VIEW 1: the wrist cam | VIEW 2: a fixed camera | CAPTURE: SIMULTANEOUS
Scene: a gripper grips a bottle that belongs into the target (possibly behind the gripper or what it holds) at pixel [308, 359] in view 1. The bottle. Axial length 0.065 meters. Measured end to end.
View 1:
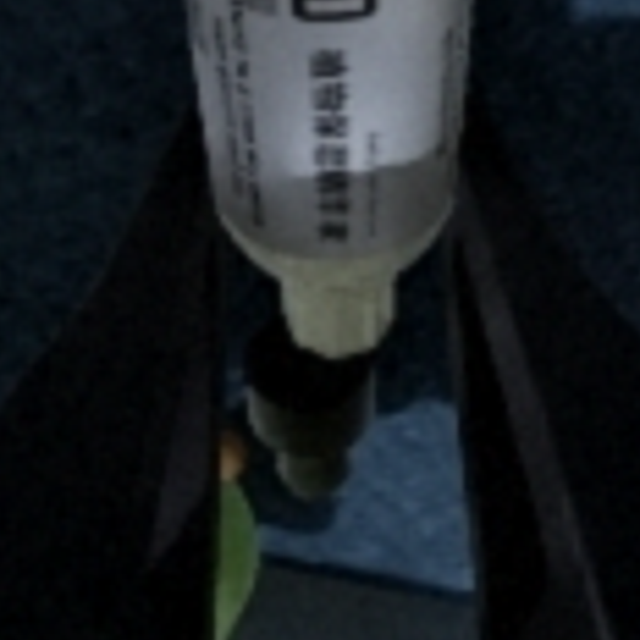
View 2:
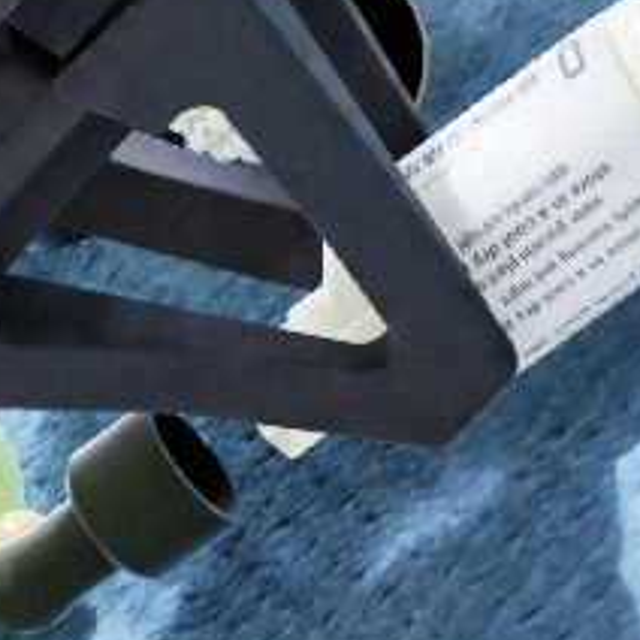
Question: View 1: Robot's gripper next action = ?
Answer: Move the bottle 4.4 mm left and 2.5 mm away from the camera. Then slide it straight in.
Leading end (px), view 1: (338, 316)
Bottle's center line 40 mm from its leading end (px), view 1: (330, 55)
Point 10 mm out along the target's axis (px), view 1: (304, 311)
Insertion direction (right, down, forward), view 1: [0.03, 0.62, 0.78]
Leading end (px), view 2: (263, 410)
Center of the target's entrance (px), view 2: (195, 459)
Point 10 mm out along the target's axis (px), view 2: (261, 410)
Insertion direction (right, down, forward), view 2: [-0.77, 0.57, 0.29]
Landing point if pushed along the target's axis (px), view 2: (186, 467)
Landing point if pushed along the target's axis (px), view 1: (340, 371)
